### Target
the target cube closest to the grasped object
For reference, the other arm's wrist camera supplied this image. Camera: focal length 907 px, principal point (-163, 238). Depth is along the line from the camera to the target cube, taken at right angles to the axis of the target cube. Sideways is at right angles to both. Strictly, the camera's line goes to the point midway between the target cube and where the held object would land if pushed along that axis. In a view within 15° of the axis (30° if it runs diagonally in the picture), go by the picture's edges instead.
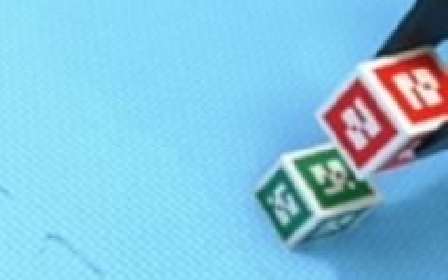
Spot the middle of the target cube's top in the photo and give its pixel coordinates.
(332, 177)
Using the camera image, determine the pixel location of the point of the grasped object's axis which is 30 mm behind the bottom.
(416, 92)
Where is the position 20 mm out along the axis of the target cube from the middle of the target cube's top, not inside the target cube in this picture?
(357, 152)
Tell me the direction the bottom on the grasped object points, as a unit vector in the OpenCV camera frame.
[-0.05, 0.45, 0.89]
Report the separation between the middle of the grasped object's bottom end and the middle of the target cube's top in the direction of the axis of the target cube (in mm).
38 mm
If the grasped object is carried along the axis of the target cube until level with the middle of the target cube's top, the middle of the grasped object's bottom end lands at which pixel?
(321, 185)
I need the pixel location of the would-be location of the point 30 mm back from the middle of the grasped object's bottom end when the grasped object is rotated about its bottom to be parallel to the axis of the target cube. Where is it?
(415, 92)
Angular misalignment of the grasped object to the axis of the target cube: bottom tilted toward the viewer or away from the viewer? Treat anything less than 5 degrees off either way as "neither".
neither
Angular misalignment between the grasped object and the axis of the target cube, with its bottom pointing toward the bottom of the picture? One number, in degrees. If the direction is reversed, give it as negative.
-1
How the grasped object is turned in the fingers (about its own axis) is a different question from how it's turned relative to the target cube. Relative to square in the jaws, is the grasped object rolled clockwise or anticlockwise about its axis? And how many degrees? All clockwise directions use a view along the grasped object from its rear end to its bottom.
0 degrees
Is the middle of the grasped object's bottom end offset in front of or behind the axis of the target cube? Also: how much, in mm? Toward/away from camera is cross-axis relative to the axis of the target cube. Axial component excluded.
In front, 8 mm
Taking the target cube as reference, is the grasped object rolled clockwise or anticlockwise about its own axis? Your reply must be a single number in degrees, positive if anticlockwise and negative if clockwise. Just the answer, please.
1
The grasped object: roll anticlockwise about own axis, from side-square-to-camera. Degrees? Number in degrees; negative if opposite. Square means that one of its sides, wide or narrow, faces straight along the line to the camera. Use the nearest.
-22
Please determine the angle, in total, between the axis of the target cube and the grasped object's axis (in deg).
1 degree
